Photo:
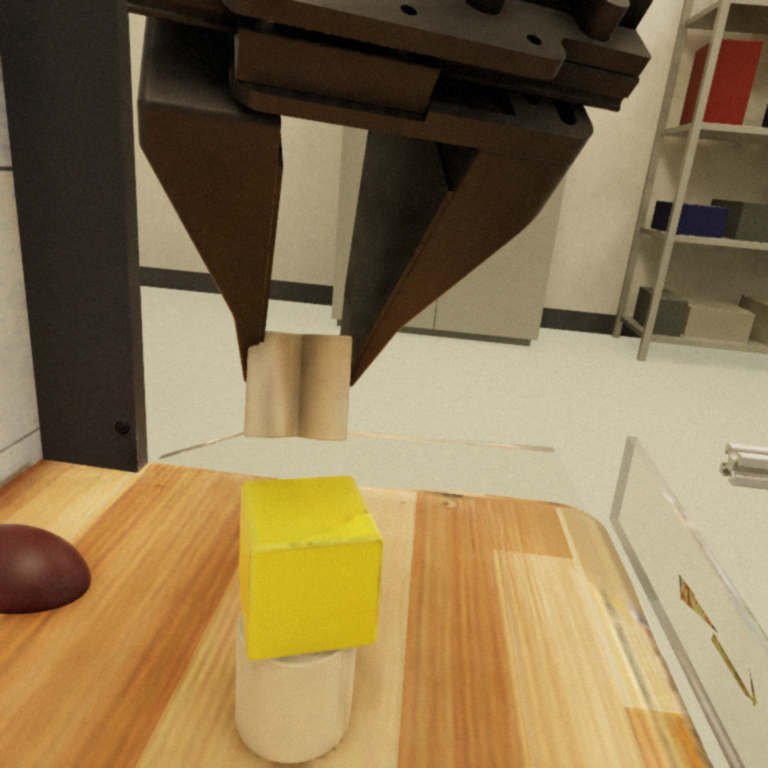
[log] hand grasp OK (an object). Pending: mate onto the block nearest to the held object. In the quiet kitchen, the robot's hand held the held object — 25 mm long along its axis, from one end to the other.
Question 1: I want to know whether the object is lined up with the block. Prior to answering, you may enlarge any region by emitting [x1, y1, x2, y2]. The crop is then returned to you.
[150, 240, 470, 560]
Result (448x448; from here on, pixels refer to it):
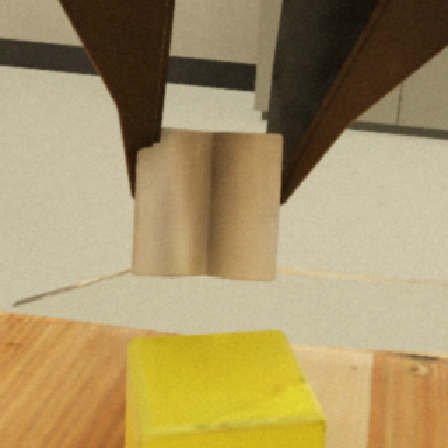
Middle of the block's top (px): [221, 373]
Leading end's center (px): [207, 271]
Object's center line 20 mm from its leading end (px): [213, 160]
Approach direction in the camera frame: [-0.09, 0.94, 0.33]
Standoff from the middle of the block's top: 9.2 mm
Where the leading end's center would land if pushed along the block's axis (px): [205, 317]
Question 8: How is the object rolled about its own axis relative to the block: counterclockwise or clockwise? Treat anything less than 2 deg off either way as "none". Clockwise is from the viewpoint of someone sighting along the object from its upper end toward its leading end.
Clockwise
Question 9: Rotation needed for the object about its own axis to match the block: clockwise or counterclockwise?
Counterclockwise
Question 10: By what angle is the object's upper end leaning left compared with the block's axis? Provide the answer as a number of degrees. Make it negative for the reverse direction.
0
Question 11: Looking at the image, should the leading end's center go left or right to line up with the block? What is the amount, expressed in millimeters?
Right, 3.3 mm
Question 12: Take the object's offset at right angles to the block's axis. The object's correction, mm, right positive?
3.3 mm
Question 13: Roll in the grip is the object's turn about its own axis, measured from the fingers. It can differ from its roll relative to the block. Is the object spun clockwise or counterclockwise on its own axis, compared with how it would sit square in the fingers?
Clockwise
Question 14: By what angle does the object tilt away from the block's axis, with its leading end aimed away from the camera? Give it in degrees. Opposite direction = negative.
-18
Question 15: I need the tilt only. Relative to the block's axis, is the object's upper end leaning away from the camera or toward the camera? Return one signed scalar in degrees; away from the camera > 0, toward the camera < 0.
18
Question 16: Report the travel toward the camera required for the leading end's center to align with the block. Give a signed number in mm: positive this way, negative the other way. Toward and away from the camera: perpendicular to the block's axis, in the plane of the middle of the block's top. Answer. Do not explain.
19.8
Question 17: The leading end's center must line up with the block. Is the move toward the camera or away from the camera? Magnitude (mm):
Toward, 19.8 mm
